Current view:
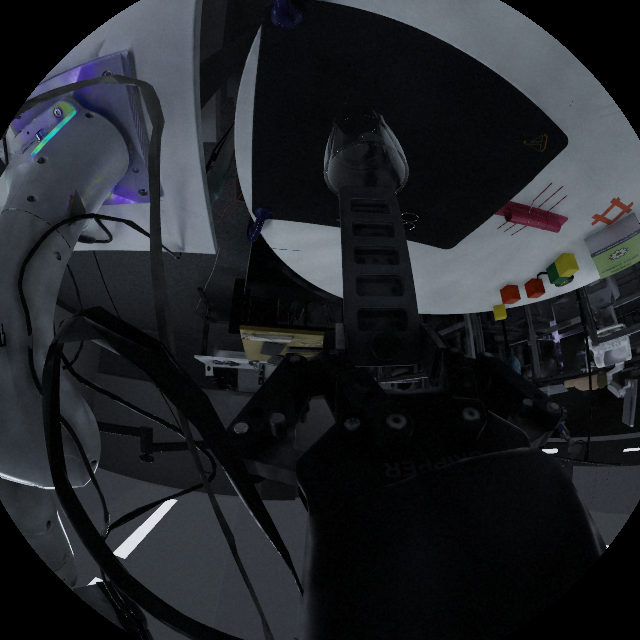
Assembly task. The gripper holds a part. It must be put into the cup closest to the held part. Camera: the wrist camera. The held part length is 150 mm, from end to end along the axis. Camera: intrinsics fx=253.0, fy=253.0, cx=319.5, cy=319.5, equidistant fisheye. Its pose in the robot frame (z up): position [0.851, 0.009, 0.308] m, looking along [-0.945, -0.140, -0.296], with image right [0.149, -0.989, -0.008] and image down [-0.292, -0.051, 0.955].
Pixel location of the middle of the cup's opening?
(366, 175)
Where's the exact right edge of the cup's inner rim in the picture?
(405, 171)
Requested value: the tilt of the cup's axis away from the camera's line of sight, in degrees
40.6°
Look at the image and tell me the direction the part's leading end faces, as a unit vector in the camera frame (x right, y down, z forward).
[0.01, -0.95, 0.31]
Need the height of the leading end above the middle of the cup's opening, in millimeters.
17.1 mm
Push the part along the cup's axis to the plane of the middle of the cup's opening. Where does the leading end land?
(364, 175)
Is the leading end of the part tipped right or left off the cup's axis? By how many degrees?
Left, 0.4°
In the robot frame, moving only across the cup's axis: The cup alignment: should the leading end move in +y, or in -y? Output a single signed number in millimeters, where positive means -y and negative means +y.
+1.2
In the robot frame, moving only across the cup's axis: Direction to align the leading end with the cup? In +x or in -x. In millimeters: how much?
+x, 0.8 mm
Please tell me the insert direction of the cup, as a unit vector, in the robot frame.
[0.00, 0.00, -1.00]
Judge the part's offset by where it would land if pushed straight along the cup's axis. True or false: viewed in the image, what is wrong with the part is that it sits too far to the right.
False
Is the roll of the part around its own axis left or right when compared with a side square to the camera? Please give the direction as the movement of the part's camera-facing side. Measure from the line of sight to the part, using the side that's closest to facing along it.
Right
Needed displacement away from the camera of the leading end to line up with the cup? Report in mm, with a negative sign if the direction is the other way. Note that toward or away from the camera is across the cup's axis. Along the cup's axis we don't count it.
-0.3
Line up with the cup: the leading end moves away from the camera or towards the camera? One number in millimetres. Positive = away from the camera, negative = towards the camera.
-0.3
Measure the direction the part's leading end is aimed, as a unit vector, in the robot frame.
[-0.02, 0.00, -1.00]
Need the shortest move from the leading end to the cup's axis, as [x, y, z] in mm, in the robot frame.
[0.8, -1.2, 0.0]
